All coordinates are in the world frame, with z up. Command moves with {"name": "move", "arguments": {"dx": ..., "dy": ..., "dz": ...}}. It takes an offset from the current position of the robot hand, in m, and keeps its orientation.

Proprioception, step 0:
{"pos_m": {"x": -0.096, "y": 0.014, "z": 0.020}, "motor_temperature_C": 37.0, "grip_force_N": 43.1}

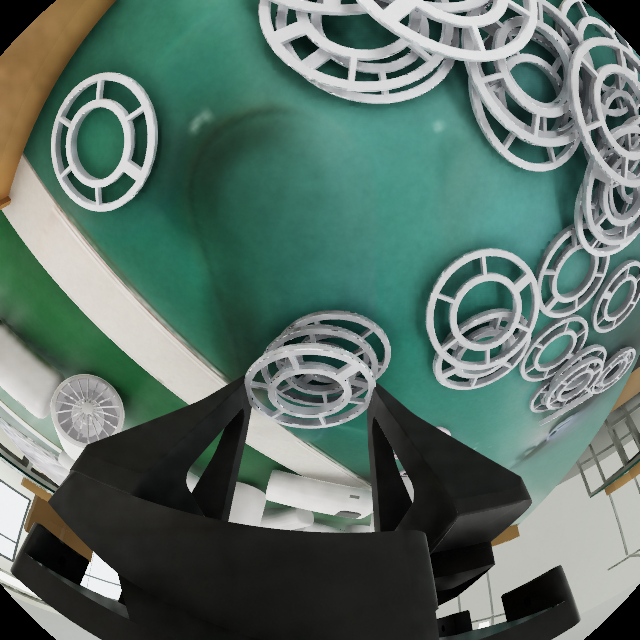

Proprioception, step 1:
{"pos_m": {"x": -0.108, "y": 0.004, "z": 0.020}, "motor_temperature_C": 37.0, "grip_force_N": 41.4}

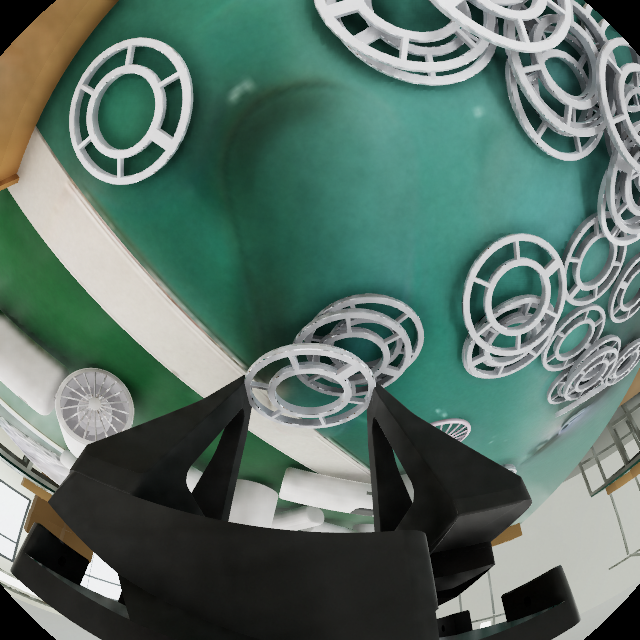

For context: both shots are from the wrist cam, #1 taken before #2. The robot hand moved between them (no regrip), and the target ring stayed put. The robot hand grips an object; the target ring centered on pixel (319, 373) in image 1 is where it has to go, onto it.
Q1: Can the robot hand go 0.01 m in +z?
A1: {"name": "move", "arguments": {"dx": 0.000, "dy": 0.000, "dz": 0.010}}
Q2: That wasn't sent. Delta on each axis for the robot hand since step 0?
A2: {"x": -0.012, "y": -0.010, "z": 0.000}
